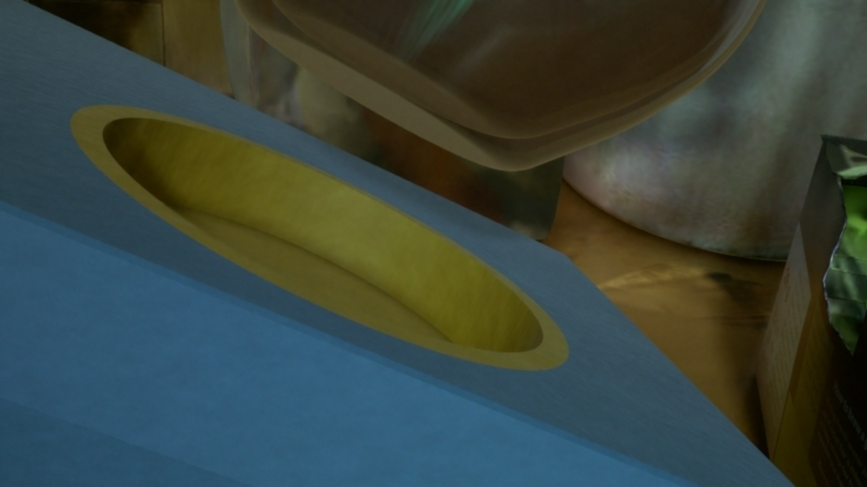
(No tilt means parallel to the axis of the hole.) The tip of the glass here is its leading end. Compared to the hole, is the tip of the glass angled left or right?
Left.

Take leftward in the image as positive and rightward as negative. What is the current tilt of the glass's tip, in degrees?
3°

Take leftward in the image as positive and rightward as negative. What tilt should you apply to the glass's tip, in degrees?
-3°

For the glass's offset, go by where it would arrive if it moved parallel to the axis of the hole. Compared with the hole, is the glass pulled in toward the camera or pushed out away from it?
Pulled in

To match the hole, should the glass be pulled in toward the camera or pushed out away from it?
Pushed out

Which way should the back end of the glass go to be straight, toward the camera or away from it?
Toward the camera, by 10°.

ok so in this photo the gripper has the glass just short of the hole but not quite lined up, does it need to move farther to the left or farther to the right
farther to the right
